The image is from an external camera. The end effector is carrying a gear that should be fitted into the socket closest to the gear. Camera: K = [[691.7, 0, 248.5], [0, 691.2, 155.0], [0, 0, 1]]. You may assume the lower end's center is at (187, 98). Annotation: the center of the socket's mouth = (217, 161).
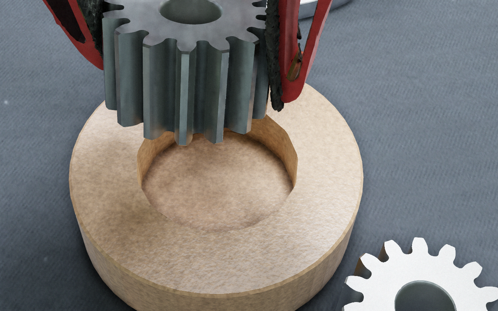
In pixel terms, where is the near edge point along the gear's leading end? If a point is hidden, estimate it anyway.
(188, 146)
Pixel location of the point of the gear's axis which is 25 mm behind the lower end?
(190, 10)
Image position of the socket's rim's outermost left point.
(135, 164)
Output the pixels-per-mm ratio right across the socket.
3.4
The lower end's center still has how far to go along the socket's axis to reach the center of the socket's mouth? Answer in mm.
27.5 mm
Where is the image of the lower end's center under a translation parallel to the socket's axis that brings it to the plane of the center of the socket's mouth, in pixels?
(190, 160)
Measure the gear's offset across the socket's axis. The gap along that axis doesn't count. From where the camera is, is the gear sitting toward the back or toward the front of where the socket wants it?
back
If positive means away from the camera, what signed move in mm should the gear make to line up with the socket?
-0.8 mm
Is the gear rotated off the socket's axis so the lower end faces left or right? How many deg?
Left, 4°
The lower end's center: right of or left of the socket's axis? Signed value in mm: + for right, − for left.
-7.8
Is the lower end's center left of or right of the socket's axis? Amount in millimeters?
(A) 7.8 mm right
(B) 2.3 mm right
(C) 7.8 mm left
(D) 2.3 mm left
C
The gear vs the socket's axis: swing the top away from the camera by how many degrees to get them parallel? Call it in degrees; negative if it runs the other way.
-16
